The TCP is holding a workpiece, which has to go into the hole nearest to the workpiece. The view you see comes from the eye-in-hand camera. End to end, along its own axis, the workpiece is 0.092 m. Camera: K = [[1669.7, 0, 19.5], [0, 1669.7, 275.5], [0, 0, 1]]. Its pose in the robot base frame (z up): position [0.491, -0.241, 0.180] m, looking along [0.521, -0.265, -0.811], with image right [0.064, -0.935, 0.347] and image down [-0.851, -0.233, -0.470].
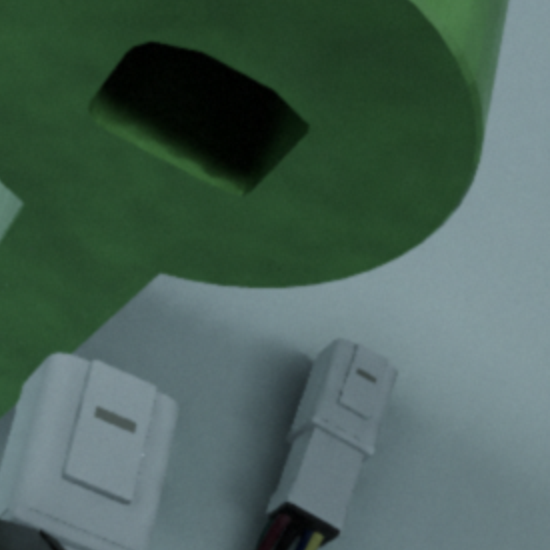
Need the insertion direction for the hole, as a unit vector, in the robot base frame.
[0.97, -0.24, 0.00]
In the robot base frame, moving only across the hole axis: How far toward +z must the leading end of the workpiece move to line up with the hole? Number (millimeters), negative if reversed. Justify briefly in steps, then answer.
Move to the right ≈ 0.4 mm, along [-0.23, -0.94, 0.24]
Move further from the camera ≈ -2.0 mm, along [-0.06, -0.24, -0.97]
z: 0.4 × 0.24 + -2.0 × -0.97 = 2.0 mm
So: 2.0
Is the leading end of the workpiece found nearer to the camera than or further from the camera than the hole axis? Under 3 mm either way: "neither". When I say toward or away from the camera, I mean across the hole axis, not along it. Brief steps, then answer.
Leading end at [103, 393], hole at [197, 116]
Gap along the axis ≈ 27.4 mm
Pushed straight in, it lands at [188, 130]
Its miss has a component of 16.1 px further from the camera
Scale that way ≈ 7.97 px/mm
Offset = 16.1 / 7.97 = 2.0 mm
So: neither
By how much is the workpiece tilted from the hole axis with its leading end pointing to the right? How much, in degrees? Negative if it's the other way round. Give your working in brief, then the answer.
Leading end at [103, 393]
10 mm back along its center line: [69, 506]
If it were straight, that would be at [67, 506]
The difference has a component of 2.5 px to the right
At about 14.0 px/mm, that's 2.5 / 14.0 = 0.2 mm
Its tail end leans asin(0.2 / 10) = 1° that way, so its leading end points to the left
So: -1
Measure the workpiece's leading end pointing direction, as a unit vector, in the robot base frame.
[0.97, -0.23, -0.01]
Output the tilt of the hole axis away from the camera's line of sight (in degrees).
48 deg
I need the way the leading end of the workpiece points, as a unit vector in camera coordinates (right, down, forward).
[0.27, -0.77, 0.57]
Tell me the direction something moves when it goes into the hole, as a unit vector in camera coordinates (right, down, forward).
[0.29, -0.77, 0.57]
